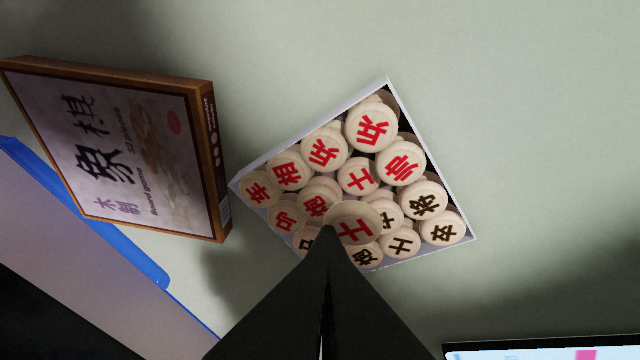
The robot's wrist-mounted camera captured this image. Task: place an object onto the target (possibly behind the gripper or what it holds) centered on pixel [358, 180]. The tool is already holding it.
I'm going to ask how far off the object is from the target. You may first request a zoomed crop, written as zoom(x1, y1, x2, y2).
zoom(300, 120, 450, 270)
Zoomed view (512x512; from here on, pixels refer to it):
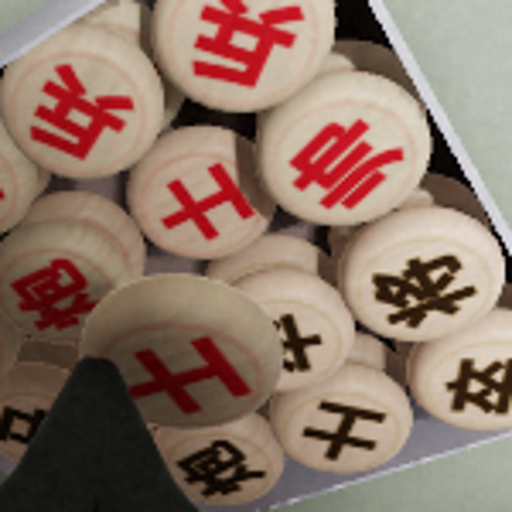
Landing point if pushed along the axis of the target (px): [189, 183]

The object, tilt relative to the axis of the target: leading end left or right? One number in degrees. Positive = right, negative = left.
0
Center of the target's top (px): [200, 206]
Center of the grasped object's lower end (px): [181, 331]

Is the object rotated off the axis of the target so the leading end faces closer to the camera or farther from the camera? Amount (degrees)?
Closer, 8°

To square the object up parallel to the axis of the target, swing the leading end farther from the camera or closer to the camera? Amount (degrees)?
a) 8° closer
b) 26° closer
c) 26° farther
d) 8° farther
d

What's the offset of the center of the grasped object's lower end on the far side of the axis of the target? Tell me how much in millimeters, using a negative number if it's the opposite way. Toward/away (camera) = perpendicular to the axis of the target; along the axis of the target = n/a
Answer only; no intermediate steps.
-4.6
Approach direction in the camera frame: [0.15, -0.55, 0.82]

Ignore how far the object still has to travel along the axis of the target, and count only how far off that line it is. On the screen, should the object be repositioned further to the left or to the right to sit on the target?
It should be repositioned further to the right.

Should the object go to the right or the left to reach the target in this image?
The right
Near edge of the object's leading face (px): [183, 266]
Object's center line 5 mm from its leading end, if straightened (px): [179, 357]
